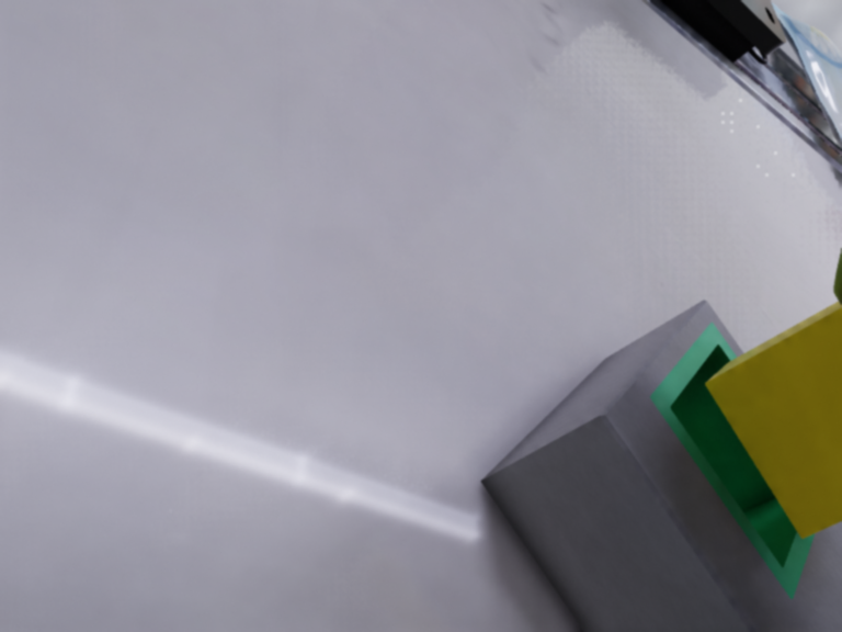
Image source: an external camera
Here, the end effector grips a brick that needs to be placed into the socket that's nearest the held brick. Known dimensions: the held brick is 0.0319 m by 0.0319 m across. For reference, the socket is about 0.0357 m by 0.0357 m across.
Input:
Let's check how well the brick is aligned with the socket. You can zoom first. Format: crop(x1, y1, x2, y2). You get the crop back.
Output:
crop(362, 152, 842, 632)
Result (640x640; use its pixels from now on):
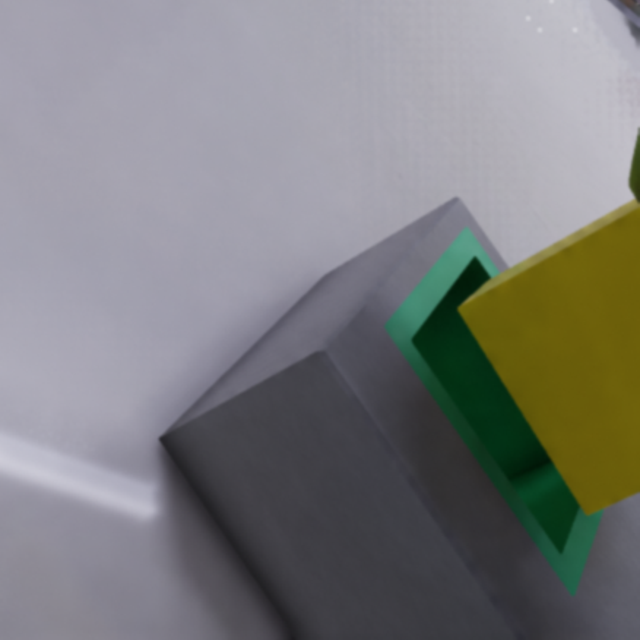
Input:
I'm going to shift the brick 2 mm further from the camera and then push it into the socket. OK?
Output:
No. Swing the brick's rear end 12° nearer to the camera, pivoting on its leading end. Turn it 8° anticlockwise, as seen from its rear end. Then make that move, and push it straight in.
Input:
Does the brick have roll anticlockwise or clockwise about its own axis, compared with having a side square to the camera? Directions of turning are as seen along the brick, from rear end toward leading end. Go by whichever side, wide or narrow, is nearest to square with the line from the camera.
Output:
Anticlockwise
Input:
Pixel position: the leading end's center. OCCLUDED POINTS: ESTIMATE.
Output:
[532, 387]
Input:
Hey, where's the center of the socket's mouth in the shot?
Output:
[514, 393]
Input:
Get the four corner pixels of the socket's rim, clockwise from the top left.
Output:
[475, 255], [604, 438], [561, 555], [410, 340]
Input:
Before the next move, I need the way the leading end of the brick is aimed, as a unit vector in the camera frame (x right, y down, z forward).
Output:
[-0.75, 0.51, 0.41]
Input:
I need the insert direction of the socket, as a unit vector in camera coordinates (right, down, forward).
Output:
[-0.65, 0.48, 0.59]
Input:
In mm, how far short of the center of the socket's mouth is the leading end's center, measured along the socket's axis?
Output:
4 mm
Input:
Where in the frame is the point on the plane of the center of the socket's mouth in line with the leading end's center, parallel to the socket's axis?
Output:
[511, 397]
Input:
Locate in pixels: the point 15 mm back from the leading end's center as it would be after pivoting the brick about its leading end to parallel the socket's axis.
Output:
[625, 344]
